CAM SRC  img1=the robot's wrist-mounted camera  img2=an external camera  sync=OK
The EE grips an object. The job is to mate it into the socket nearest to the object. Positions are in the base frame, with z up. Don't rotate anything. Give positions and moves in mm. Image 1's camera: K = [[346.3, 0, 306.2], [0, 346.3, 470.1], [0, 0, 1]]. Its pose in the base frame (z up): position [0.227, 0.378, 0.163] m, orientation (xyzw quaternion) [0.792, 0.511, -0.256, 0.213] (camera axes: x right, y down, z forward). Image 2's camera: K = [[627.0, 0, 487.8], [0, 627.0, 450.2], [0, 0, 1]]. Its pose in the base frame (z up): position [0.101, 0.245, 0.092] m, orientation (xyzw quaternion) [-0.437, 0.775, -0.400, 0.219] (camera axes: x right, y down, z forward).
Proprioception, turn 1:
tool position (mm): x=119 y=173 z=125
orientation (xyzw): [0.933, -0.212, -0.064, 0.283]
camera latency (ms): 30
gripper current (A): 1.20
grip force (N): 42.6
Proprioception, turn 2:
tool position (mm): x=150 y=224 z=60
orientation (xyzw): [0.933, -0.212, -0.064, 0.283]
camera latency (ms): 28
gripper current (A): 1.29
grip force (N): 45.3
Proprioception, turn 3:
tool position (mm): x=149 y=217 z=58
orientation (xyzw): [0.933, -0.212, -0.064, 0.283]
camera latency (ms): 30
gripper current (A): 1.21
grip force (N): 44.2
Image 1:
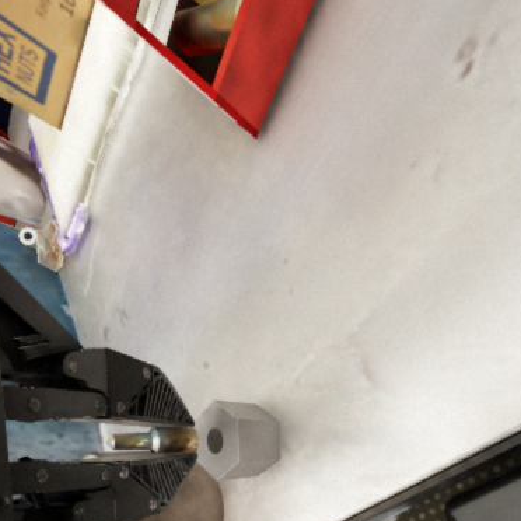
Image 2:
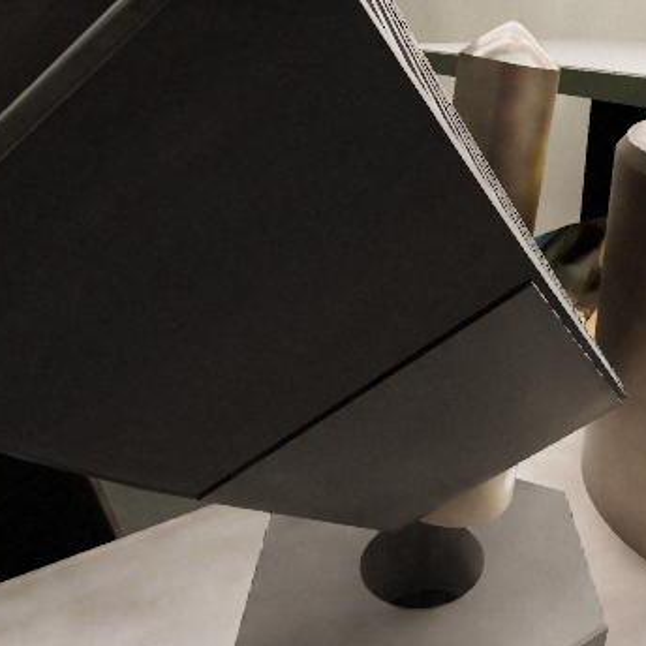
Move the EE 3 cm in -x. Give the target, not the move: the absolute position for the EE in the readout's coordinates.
x=119 y=217 z=58

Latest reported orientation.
[0.933, -0.212, -0.064, 0.283]
